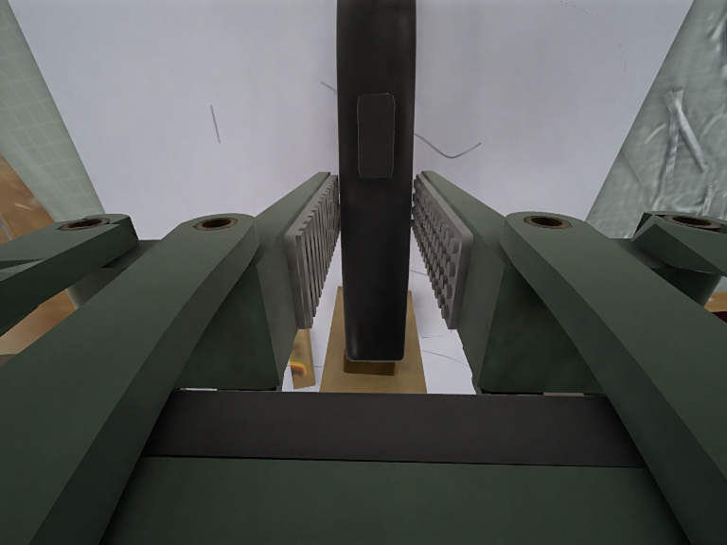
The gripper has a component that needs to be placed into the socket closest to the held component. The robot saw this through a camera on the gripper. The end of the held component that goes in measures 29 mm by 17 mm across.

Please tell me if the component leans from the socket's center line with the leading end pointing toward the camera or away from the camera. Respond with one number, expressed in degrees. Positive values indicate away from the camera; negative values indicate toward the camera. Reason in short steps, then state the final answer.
Leading end at (374, 351)
50 mm back along its center line: (375, 263)
If it were straight, that would be at (382, 270)
The difference has a component of 7.5 px away from the camera
At about 1.25 px/mm, that's 7.5 / 1.25 = 6.0 mm
Its rear end leans asin(6.0 / 50) = 7° that way, so its leading end points toward the camera
So: -7
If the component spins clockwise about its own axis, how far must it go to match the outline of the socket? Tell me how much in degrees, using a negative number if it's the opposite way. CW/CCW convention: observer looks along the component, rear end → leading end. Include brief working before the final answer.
Across its leading end, its midline runs from (347, 351) to (402, 351)
Matched to the socket, that would run from (347, 350) to (402, 351)
So it's rolled about 0°
So: 0
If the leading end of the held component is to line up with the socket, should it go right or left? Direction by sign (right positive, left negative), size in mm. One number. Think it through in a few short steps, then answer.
Leading end at (374, 351), socket at (370, 360)
Gap along the axis ≈ 9.5 mm
Pushed straight in, it lands at (373, 363)
Its miss has a component of 3.5 px right
Scale that way ≈ 1.87 px/mm
Offset = 3.5 / 1.87 = 1.9 mm
So: -1.9
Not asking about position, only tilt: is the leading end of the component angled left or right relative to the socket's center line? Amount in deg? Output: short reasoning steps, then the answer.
Leading end at (374, 351)
50 mm back along its center line: (375, 263)
If it were straight, that would be at (382, 270)
The difference has a component of 8.4 px left
At about 2.32 px/mm, that's 8.4 / 2.32 = 3.6 mm
Its rear end leans asin(3.6 / 50) = 4° that way, so its leading end points right
So: right, 4°
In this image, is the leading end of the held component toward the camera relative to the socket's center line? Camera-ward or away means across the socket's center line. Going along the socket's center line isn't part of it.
yes
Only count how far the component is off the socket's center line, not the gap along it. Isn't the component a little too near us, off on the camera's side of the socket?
Yes
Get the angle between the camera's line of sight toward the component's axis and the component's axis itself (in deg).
49°
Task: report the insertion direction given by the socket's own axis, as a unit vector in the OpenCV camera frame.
[-0.04, 0.83, 0.56]
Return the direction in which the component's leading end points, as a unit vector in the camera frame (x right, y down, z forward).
[0.02, 0.89, 0.45]
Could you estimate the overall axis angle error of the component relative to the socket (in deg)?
8°
